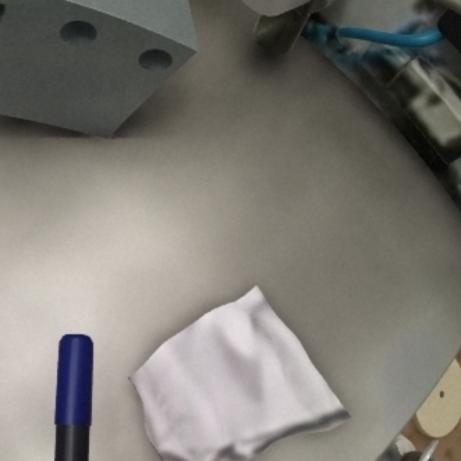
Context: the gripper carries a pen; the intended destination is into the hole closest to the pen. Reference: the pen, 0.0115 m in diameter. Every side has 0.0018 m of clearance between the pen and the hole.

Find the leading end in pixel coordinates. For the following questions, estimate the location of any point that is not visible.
(76, 337)
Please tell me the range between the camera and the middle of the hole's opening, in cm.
18.7 cm
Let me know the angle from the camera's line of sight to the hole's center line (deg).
42°
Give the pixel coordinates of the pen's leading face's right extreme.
(93, 337)
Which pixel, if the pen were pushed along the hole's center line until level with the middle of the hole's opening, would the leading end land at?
(83, 44)
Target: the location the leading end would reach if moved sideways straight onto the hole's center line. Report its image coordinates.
(69, 334)
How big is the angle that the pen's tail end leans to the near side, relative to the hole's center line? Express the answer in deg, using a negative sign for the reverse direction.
7
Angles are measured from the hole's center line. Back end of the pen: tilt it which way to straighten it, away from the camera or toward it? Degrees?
Away from the camera, 7°
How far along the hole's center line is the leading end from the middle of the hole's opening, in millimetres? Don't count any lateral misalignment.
125 mm
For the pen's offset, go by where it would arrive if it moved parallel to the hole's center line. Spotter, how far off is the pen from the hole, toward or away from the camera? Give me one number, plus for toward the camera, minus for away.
-7 mm
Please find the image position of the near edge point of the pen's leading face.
(76, 333)
